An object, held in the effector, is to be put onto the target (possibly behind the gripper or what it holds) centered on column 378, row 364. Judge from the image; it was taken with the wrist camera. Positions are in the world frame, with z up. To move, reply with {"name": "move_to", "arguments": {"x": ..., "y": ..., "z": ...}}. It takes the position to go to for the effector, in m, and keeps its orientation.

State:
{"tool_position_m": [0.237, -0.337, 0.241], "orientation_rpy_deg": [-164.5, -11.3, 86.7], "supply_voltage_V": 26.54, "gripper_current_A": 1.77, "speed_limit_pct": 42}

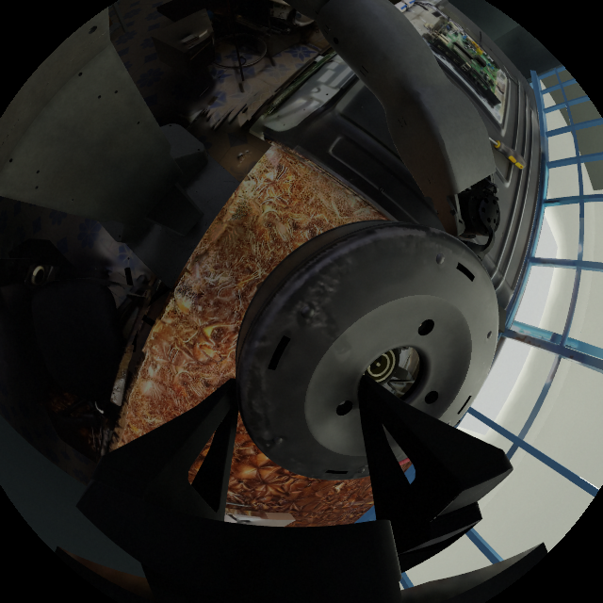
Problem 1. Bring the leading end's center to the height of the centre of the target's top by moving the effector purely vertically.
{"name": "move_to", "arguments": {"x": 0.237, "y": -0.337, "z": 0.228}}

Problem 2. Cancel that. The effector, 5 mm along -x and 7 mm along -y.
{"name": "move_to", "arguments": {"x": 0.232, "y": -0.344, "z": 0.241}}
